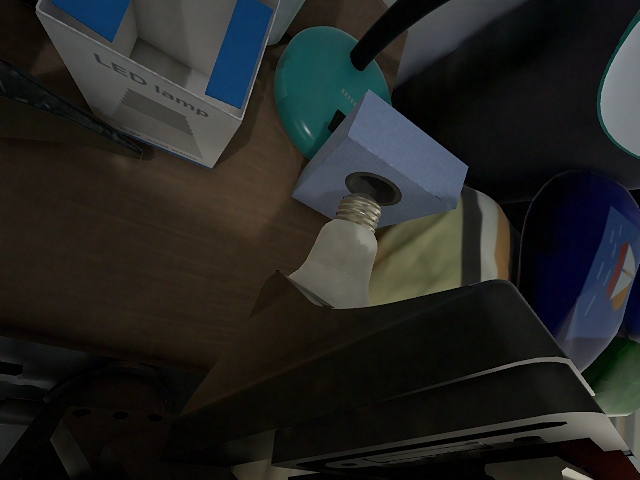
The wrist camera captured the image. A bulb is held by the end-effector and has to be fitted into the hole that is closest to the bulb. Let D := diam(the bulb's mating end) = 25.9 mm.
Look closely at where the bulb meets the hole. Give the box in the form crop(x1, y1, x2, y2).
crop(240, 120, 470, 350)
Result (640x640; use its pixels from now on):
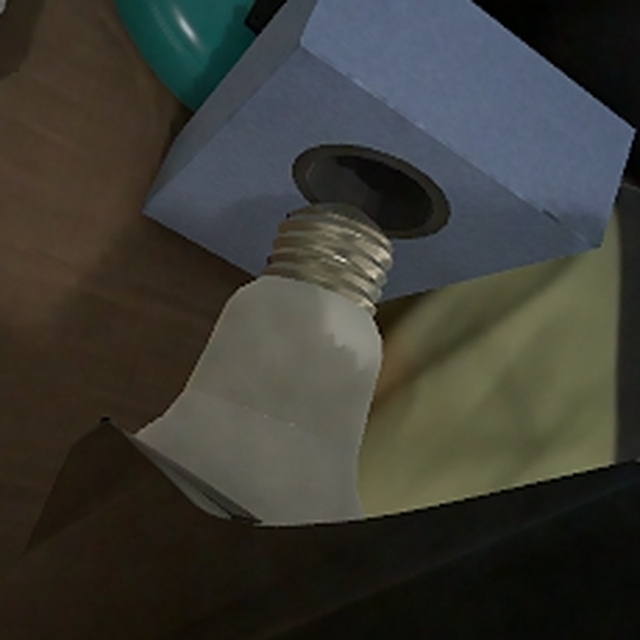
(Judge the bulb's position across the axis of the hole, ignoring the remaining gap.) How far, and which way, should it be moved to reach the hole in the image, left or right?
3.0 mm right
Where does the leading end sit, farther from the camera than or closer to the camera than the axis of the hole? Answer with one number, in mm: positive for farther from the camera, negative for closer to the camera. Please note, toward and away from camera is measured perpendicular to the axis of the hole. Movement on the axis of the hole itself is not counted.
-7.8
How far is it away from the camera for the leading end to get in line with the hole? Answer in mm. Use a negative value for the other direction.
7.8
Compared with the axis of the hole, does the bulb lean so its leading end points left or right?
Left
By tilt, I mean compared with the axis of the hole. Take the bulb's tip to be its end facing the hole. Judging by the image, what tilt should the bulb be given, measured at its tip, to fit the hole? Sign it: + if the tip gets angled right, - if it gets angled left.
2°
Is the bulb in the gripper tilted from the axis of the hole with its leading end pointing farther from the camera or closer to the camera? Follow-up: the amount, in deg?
6° closer
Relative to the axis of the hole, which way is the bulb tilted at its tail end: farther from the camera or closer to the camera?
Farther
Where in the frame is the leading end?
[347, 211]
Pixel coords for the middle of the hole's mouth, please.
[368, 195]
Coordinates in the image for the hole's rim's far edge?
[356, 223]
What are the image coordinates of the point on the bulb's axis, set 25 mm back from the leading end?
[308, 316]
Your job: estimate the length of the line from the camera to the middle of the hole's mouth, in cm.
16.6 cm
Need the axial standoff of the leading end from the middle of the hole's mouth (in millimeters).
9.7
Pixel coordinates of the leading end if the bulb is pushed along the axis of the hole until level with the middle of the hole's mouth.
[362, 174]
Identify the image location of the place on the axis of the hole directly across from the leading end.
[353, 230]
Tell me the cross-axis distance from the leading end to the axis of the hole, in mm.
8.4
